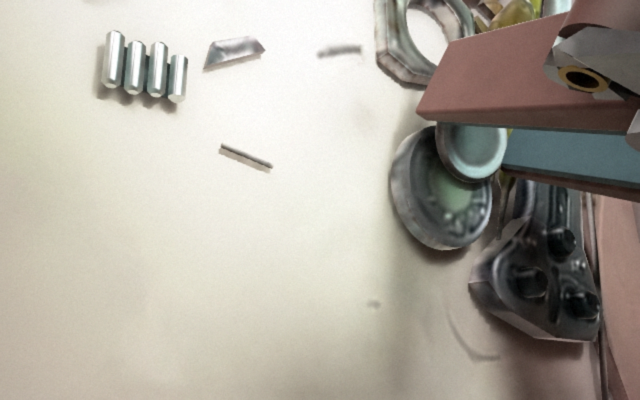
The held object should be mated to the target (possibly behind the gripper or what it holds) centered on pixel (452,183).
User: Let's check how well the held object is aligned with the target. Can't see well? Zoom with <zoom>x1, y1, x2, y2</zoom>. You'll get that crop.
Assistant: <zoom>310, 0, 640, 330</zoom>
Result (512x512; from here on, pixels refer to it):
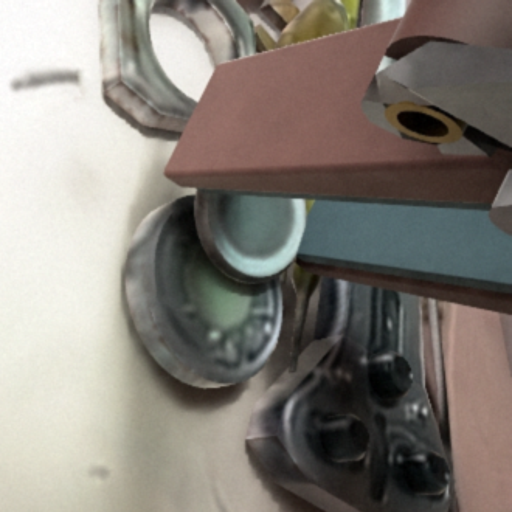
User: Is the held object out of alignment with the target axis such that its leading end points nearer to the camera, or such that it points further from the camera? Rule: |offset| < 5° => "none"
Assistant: further
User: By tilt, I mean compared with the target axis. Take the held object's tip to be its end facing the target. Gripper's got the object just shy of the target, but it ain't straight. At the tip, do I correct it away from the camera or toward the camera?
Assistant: Toward
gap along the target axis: 3.5 mm
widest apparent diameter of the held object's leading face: 138 px
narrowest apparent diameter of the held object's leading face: 105 px
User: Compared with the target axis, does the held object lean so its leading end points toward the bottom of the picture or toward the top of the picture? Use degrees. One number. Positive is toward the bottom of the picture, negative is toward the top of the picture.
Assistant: -10
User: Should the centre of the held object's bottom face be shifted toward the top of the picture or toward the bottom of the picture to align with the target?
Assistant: down
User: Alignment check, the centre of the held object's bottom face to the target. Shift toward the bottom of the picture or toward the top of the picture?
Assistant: down
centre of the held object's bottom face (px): (245, 213)
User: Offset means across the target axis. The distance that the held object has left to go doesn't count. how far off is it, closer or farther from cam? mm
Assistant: farther, 8.2 mm
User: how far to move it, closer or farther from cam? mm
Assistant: closer, 8.2 mm
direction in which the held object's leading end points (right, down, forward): [-0.47, 0.01, 0.88]
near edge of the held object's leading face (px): (193, 230)
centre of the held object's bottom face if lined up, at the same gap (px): (237, 280)
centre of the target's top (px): (221, 285)
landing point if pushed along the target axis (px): (230, 220)
